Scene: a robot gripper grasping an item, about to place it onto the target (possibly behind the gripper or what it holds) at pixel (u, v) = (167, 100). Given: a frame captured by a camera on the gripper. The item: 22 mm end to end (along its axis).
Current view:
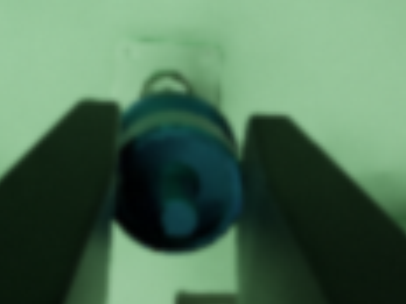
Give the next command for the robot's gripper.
Swing the item's tail end 7° up in the image, pivoting on its leading end. Shift the item 3 mm up in the image. Then push it straight on.
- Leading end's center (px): (172, 151)
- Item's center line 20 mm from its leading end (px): (177, 209)
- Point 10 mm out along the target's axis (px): (167, 106)
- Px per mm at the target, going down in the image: 6.5
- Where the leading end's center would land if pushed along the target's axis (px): (170, 121)
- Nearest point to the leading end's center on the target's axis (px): (167, 123)
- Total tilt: 7°
